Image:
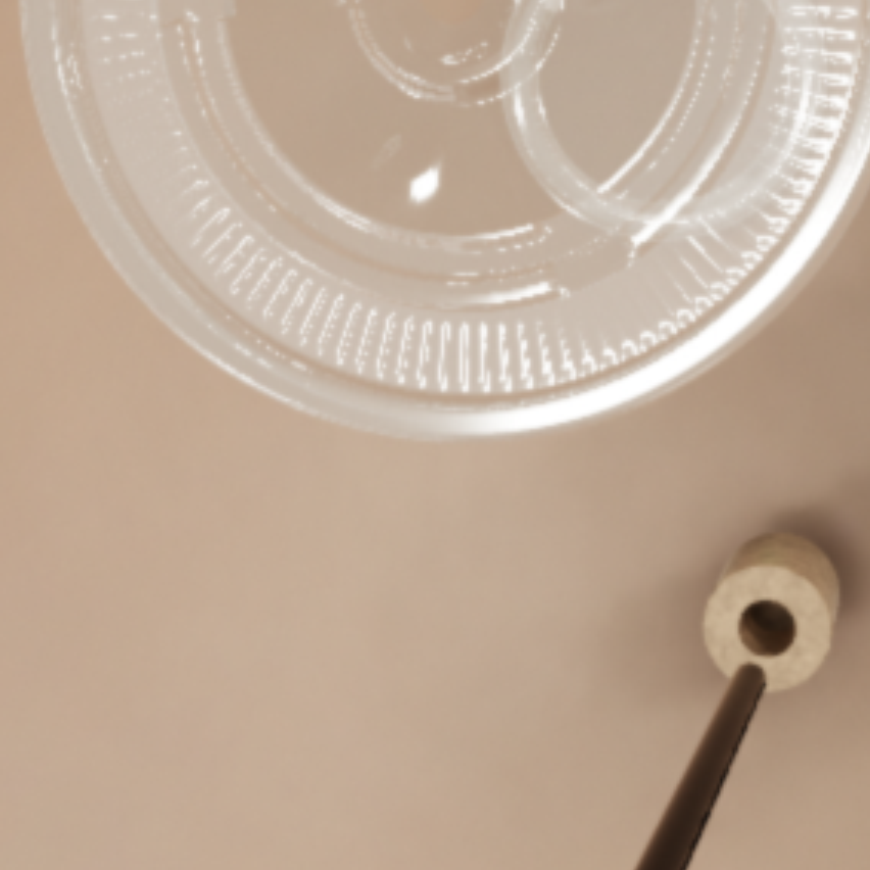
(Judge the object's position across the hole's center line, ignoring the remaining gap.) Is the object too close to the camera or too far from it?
Too far

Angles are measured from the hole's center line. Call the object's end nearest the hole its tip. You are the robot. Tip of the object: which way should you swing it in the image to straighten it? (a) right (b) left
b

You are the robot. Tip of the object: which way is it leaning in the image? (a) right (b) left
a
